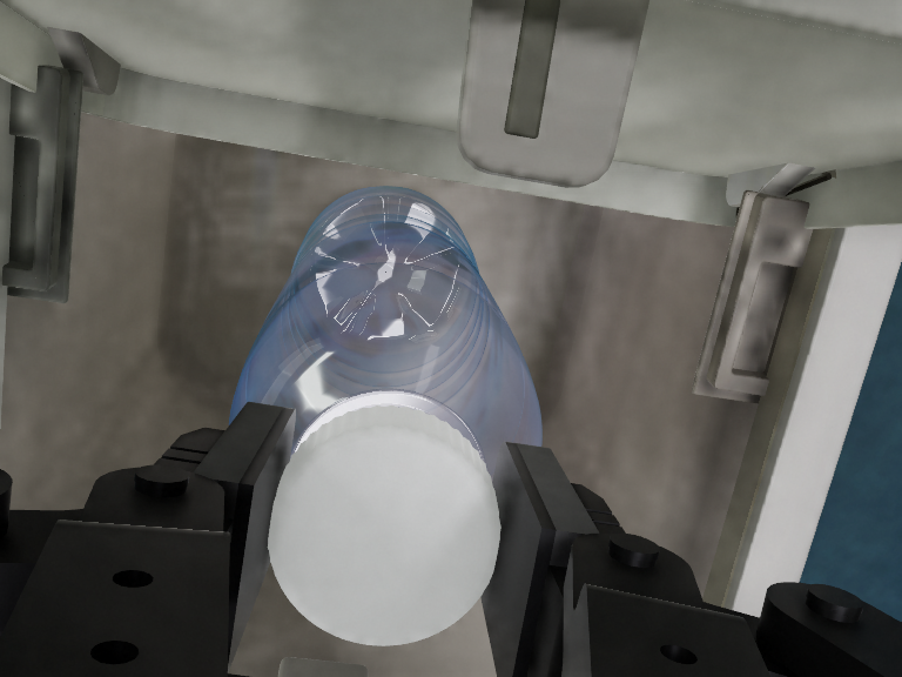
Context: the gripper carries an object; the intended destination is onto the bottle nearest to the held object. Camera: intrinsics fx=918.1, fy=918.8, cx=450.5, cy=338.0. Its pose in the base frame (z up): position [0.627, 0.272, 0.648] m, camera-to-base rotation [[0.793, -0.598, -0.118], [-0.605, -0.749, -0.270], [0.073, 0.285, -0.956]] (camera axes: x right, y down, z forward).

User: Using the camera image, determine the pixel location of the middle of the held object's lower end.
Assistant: [386, 511]

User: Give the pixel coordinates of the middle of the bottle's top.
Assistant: [387, 486]

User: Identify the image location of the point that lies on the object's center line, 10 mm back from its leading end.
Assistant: [384, 538]

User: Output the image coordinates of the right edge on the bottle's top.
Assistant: [489, 483]

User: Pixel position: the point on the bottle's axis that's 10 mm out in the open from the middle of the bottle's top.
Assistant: [387, 517]

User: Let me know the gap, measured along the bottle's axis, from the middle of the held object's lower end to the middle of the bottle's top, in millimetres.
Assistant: 8.2 mm

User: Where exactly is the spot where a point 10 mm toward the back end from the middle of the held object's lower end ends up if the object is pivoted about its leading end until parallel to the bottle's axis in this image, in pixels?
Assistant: [386, 546]

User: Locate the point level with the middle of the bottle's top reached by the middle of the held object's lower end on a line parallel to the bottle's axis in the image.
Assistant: [386, 486]

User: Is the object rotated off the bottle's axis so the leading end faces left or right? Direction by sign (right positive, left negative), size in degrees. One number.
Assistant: 1

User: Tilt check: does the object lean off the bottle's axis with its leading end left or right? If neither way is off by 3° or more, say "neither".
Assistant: neither

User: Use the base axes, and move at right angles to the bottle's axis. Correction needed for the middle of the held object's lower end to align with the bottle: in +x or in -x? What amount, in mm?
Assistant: +x, 0.2 mm

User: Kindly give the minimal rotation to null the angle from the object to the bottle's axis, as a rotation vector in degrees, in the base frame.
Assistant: [6, -3, 0]

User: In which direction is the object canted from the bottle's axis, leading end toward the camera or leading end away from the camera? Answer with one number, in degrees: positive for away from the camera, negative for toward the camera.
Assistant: 6

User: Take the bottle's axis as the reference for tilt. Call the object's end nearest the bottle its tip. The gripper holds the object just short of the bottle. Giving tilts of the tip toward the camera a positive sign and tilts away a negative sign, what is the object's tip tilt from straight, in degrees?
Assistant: -6°

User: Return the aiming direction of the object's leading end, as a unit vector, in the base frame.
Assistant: [-0.05, -0.10, -0.99]

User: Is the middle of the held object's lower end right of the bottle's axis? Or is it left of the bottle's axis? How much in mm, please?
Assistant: left, 0.2 mm
